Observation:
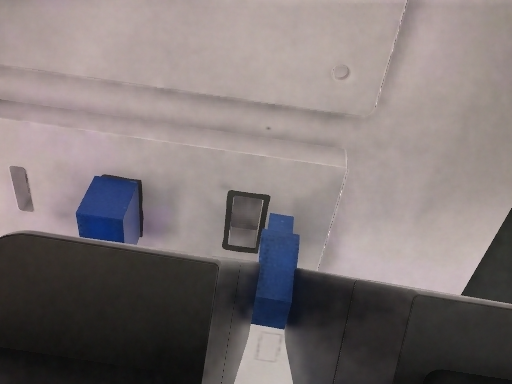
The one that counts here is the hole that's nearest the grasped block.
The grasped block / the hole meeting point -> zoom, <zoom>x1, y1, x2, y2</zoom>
<zoom>170, 150, 400, 380</zoom>
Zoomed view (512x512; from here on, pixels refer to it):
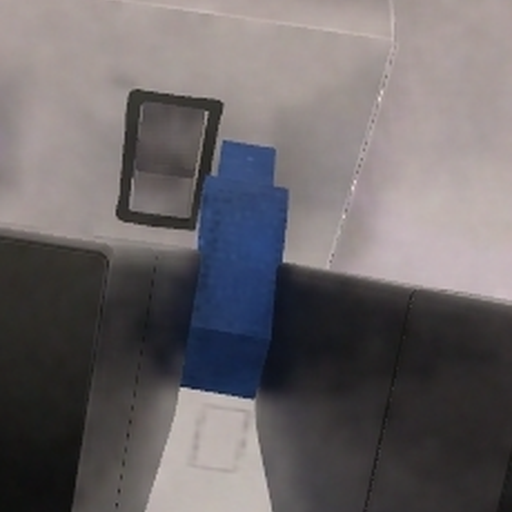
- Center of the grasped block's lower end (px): [236, 202]
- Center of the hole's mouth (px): [166, 164]
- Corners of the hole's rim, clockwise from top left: [141, 100], [209, 109], [190, 223], [127, 214]
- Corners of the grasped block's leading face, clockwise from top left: [222, 139], [276, 148], [250, 260], [200, 252]
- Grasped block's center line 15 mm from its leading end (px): [229, 288]
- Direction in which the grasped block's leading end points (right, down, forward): [0.08, -0.58, 0.81]
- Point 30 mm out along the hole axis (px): [140, 351]
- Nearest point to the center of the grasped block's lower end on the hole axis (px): [160, 206]
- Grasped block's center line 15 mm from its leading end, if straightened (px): [229, 296]
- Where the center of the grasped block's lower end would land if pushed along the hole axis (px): [240, 160]
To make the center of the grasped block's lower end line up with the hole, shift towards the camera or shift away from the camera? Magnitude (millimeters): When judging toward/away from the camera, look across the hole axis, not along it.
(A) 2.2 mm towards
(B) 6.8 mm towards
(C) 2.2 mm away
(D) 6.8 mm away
C
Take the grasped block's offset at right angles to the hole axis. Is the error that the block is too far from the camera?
No
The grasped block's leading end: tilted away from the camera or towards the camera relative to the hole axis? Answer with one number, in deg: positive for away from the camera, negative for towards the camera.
+5
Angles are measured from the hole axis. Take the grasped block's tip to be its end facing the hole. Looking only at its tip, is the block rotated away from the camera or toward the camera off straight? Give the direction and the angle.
Away from the camera, 5°
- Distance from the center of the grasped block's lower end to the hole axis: 9.6 mm
